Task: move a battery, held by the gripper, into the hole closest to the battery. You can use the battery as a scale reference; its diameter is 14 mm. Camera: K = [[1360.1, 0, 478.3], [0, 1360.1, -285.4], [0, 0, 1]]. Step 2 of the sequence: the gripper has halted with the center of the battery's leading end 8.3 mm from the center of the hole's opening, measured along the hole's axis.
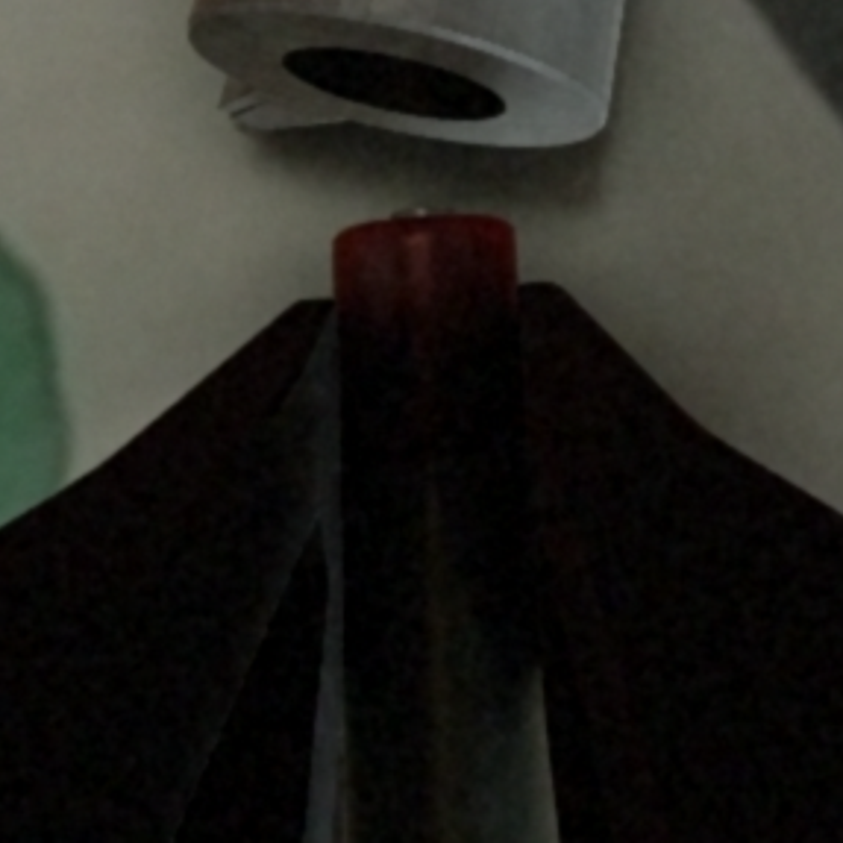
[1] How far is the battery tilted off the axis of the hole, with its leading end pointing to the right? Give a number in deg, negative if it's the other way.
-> -15
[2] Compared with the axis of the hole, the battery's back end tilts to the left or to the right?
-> Right
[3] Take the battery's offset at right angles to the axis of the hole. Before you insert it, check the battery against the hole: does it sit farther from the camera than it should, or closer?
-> Farther
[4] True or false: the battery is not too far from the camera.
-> False
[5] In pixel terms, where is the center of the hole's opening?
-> (393, 85)
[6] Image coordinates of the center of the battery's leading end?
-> (422, 210)
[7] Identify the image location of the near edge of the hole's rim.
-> (397, 56)
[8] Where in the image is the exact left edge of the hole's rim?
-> (281, 61)
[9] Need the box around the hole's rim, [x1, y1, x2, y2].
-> [281, 47, 505, 120]
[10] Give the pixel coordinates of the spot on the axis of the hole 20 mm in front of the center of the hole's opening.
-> (331, 362)
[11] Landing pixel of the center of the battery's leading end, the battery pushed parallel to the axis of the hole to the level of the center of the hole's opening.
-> (444, 102)
